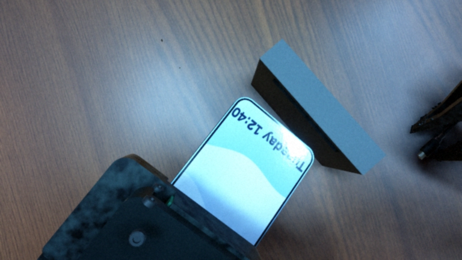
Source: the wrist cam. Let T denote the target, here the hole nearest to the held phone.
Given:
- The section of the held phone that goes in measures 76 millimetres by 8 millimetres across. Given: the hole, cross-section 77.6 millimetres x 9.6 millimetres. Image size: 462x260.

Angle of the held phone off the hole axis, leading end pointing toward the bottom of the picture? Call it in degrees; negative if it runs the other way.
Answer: -12
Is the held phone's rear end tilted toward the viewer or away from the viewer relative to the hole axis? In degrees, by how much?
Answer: toward, 7°
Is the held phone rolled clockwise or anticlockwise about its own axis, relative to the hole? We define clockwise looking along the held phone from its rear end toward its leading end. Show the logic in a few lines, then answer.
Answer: Across its leading end, its midline runs from (246, 96) to (311, 151)
Matched to the hole, that would run from (245, 98) to (314, 151)
So it's rolled about 8° clockwise
=> clockwise
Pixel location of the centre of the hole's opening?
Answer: (305, 115)
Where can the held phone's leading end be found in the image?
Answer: (279, 124)
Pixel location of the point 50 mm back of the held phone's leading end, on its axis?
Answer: (241, 177)
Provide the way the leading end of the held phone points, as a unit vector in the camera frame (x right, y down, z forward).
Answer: [0.60, -0.78, 0.19]
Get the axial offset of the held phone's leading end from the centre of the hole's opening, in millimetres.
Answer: 21.9 mm
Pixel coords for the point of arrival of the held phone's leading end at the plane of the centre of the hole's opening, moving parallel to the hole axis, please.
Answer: (301, 106)
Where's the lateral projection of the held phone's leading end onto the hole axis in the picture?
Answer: (284, 133)
